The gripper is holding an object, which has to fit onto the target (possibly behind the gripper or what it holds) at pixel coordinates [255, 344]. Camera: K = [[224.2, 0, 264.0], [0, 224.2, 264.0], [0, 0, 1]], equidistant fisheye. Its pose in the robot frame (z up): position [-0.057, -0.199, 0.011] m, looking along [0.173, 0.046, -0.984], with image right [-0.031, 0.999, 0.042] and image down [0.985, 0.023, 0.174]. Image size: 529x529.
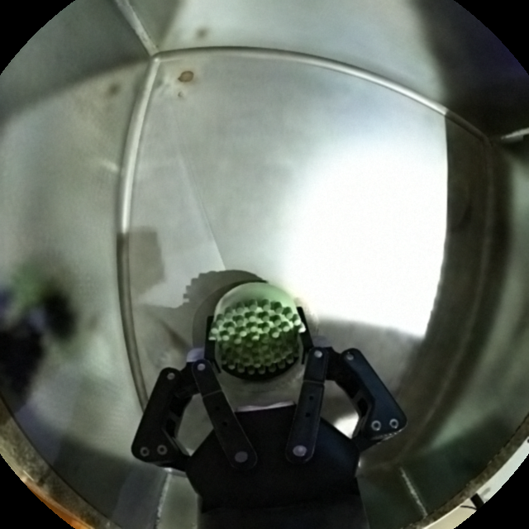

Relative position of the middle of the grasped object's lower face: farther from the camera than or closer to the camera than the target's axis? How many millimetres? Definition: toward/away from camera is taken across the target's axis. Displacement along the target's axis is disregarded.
32.6 mm closer
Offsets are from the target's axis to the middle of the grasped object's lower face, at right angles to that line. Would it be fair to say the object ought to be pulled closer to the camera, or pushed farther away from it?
pushed
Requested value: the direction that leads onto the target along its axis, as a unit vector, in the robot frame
[0.00, 0.00, -1.00]
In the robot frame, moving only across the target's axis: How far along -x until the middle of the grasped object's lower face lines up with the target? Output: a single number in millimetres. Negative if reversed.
-32.6
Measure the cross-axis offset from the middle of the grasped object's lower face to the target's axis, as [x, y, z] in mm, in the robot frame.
[32.6, 0.5, 0.0]
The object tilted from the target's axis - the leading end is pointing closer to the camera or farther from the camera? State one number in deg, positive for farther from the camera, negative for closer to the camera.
-14
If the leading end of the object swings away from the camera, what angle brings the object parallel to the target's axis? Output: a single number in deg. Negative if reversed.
+14
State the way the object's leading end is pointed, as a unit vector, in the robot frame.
[-0.24, -0.04, -0.97]
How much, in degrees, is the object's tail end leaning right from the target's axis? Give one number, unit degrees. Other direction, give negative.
+2
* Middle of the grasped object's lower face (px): [255, 315]
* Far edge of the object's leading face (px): [255, 343]
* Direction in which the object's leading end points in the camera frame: [-0.07, -0.41, 0.91]
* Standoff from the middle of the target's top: 11.3 mm
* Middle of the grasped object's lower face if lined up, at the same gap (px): [255, 351]
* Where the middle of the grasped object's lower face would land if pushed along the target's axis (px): [255, 310]
